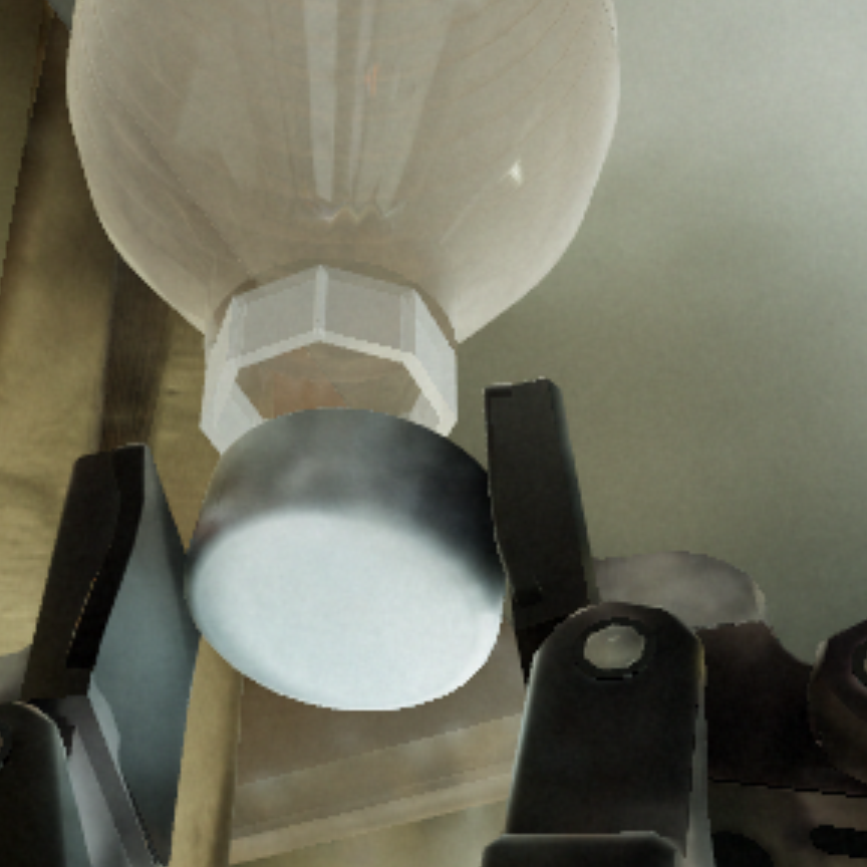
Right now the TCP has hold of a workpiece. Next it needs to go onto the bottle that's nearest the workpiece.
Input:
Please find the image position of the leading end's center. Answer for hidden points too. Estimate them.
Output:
(359, 518)

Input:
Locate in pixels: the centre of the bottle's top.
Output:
(327, 424)

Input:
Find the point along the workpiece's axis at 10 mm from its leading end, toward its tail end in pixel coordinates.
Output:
(341, 594)

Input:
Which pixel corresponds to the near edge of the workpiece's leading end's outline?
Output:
(363, 405)

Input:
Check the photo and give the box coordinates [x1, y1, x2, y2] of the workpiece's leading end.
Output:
[210, 404, 513, 620]

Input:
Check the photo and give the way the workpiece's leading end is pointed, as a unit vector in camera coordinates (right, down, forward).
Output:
[0.19, -0.70, 0.69]

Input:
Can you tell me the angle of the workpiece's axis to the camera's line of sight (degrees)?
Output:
47.3 deg

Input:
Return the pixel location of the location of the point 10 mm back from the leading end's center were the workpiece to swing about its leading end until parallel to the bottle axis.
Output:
(358, 597)

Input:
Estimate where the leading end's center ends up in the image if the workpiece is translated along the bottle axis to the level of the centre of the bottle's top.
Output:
(360, 479)

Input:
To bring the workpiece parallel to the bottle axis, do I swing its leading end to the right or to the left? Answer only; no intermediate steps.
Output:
Left

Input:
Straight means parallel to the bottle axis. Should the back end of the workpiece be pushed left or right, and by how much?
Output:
Right, 9.5°

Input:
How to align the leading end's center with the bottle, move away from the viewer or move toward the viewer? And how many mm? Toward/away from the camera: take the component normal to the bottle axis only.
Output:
Toward, 7.7 mm

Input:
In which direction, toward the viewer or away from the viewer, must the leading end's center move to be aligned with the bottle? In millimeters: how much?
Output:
Toward, 7.7 mm

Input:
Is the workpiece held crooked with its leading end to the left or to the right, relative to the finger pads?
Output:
Right
